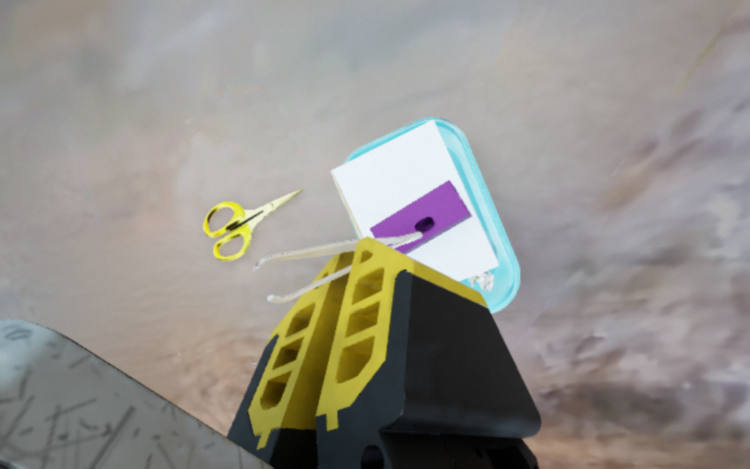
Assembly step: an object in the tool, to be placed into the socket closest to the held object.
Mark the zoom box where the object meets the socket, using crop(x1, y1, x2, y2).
crop(360, 170, 480, 290)
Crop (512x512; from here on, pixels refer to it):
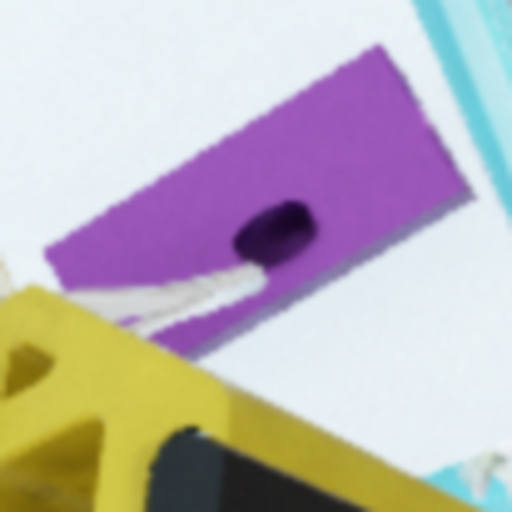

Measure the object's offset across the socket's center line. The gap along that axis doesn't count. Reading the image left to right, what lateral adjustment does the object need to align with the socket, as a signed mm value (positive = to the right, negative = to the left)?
-1 mm

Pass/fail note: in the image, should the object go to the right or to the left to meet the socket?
To the left

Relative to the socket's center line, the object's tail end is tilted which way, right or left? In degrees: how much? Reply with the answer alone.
left, 18 degrees

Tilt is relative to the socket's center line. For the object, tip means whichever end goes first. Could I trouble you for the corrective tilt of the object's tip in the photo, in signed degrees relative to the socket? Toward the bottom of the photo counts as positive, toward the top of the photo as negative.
+7°

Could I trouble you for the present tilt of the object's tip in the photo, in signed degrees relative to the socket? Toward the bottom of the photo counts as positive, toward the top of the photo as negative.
-7°

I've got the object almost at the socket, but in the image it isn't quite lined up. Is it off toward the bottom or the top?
bottom

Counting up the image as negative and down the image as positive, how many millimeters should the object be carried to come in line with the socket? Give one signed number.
-5 mm
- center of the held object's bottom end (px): (251, 280)
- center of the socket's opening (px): (275, 236)
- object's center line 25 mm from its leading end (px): (120, 320)
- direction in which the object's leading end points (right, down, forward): [0.54, -0.14, 0.83]
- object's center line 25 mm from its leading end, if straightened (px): (206, 285)
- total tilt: 20 degrees
